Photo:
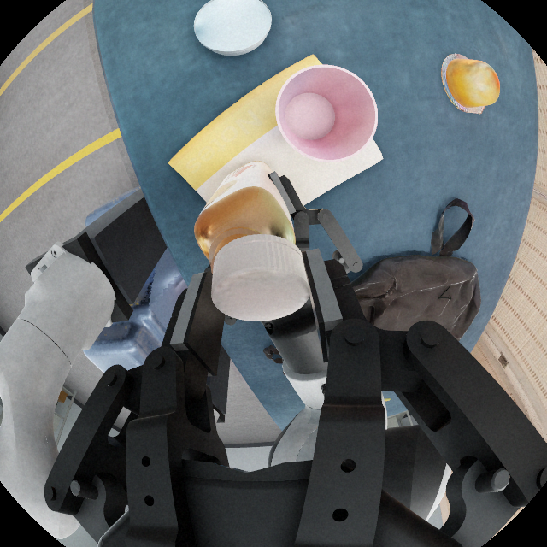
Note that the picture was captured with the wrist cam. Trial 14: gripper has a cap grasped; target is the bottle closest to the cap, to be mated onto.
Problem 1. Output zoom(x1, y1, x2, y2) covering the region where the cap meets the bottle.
zoom(170, 150, 360, 340)
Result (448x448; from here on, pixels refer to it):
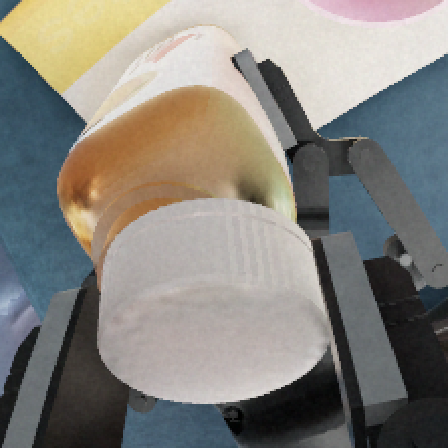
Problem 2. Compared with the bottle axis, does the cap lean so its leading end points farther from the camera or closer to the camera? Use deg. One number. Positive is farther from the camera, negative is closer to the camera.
-17.3
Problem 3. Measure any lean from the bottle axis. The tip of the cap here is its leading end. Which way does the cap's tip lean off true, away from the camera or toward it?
Toward
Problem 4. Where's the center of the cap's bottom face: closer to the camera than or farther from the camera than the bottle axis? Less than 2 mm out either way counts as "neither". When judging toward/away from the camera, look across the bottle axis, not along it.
closer
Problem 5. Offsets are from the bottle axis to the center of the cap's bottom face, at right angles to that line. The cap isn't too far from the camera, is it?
No, it isn't.
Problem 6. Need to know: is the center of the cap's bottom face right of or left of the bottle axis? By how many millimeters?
8.8 mm right
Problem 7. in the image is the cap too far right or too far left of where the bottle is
too far right
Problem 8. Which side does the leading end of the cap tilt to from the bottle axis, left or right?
left
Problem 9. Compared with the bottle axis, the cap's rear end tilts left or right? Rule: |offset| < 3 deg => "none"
right
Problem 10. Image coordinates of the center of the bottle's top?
(165, 282)
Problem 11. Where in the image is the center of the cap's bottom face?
(209, 274)
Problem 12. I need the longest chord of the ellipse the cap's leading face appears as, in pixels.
213
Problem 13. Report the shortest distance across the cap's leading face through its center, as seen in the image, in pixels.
135
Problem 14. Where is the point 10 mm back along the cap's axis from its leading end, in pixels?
(212, 320)
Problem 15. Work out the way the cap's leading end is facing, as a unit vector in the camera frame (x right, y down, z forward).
[-0.09, -0.80, 0.60]
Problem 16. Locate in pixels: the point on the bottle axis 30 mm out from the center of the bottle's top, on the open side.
(154, 375)
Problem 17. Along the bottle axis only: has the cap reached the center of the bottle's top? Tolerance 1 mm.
no
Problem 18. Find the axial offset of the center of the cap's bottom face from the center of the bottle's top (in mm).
18.6
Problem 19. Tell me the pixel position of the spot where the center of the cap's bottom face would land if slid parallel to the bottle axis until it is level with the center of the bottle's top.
(210, 225)
